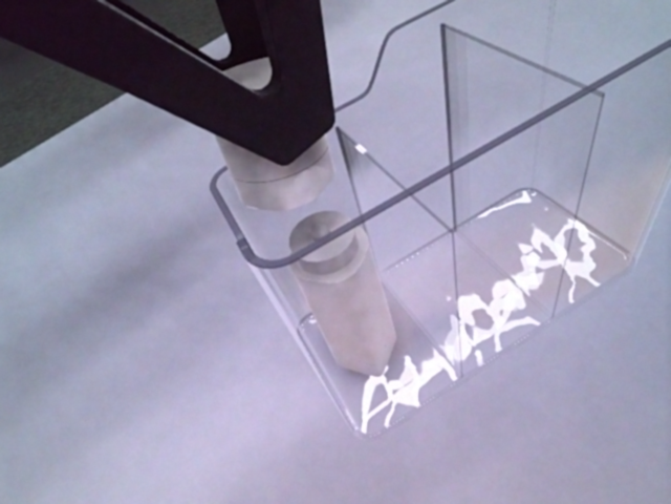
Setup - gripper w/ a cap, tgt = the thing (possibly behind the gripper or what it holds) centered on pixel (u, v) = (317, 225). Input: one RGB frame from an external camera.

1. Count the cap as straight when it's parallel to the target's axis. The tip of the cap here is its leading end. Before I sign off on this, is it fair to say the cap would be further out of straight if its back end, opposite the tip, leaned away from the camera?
Yes
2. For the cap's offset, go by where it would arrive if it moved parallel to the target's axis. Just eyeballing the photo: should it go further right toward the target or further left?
It should go further right.
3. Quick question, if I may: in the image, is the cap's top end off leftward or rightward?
It is off 4° rightward.
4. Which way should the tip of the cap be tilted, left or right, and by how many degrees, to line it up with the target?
Right, 4 degrees
